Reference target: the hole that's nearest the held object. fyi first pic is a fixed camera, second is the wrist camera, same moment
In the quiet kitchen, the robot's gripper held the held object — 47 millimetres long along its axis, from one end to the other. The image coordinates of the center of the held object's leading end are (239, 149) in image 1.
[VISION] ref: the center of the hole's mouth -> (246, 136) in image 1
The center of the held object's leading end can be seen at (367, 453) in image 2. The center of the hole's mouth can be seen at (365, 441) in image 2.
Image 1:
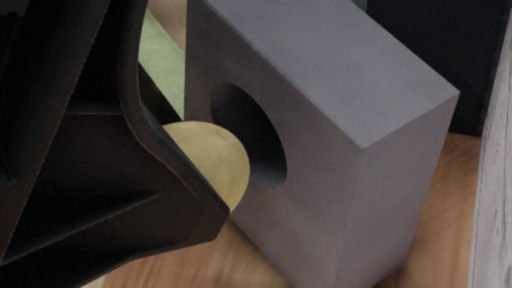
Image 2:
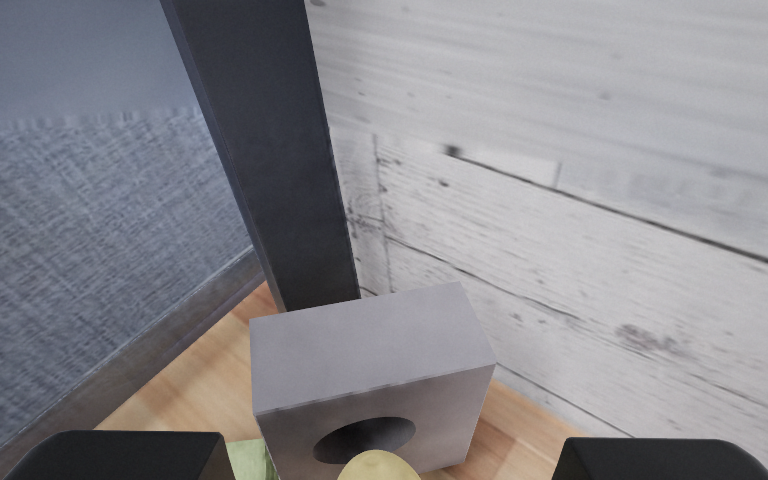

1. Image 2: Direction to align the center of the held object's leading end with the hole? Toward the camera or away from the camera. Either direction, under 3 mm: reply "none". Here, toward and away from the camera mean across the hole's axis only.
toward
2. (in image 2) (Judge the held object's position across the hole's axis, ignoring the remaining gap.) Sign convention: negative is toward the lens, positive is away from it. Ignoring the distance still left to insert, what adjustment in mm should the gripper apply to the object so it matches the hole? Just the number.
-4
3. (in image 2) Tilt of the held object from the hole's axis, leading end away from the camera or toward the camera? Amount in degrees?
away, 2.9 degrees
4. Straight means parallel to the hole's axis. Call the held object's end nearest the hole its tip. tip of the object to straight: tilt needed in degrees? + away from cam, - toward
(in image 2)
-2.9°
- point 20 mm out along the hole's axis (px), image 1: (190, 166)
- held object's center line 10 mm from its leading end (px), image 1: (212, 163)
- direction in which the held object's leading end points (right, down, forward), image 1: [0.77, -0.40, 0.49]
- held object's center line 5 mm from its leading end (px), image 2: (370, 468)
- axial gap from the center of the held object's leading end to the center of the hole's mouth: 2 mm
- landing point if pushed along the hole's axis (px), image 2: (366, 446)
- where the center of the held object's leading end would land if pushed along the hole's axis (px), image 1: (246, 145)
